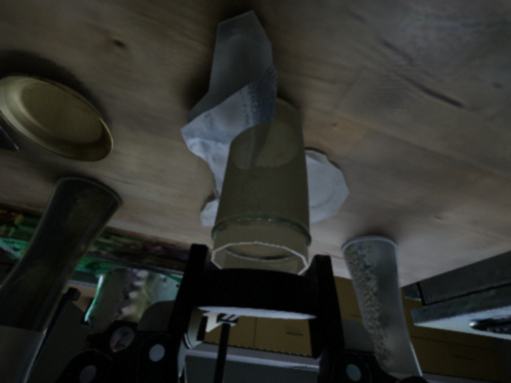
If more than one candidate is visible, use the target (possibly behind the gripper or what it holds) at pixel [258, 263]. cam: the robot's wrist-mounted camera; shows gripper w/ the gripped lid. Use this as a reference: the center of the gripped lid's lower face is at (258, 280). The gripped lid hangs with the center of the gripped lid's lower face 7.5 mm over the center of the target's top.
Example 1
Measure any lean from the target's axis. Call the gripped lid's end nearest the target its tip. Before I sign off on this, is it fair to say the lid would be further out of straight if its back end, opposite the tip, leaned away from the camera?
Yes
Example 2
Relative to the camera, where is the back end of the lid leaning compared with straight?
Away from the camera
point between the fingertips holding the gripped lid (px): (259, 254)
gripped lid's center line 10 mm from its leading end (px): (256, 305)
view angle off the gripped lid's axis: 80°
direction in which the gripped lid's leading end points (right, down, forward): [0.08, -0.87, 0.49]
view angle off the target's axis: 69°
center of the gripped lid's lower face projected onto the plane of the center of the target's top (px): (259, 264)
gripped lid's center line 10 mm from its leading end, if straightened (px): (256, 304)
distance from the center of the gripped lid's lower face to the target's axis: 1 mm
